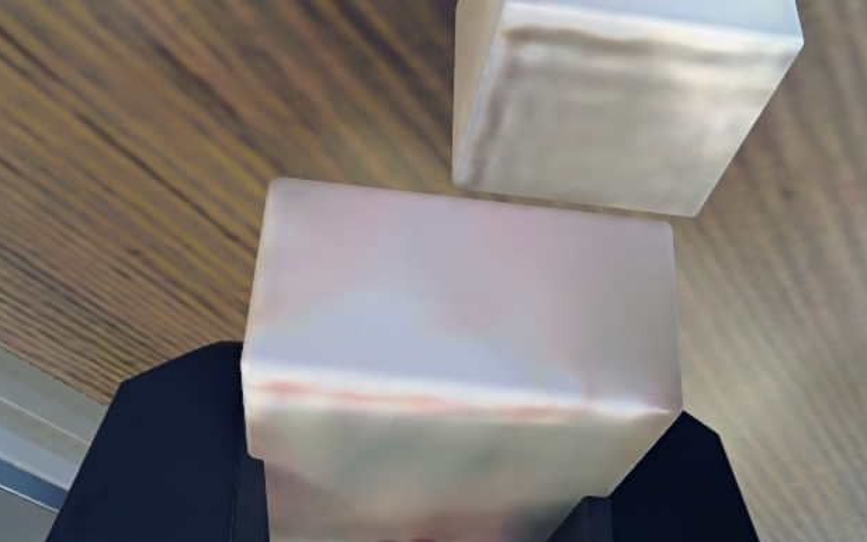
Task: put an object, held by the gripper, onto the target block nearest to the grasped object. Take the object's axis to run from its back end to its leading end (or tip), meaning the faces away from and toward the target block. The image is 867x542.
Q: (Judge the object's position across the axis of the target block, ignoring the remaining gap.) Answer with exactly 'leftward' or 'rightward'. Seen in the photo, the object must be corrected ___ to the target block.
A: rightward
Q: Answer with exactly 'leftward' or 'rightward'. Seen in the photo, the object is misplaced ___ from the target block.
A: leftward
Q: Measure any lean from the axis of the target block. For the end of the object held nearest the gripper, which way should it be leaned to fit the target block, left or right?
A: right
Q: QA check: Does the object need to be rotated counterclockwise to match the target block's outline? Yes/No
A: No
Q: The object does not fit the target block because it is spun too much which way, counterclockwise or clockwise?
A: counterclockwise
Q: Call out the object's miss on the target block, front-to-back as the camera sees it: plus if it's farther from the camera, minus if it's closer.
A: +5.1 mm
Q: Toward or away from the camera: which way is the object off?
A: Away from the camera
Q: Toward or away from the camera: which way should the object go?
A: Toward the camera
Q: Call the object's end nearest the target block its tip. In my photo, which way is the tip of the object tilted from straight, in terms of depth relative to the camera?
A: Toward the camera
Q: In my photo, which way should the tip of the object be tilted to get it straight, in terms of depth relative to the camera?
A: Away from the camera
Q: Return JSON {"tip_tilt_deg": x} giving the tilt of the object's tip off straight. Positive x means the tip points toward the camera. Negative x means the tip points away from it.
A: {"tip_tilt_deg": 4}
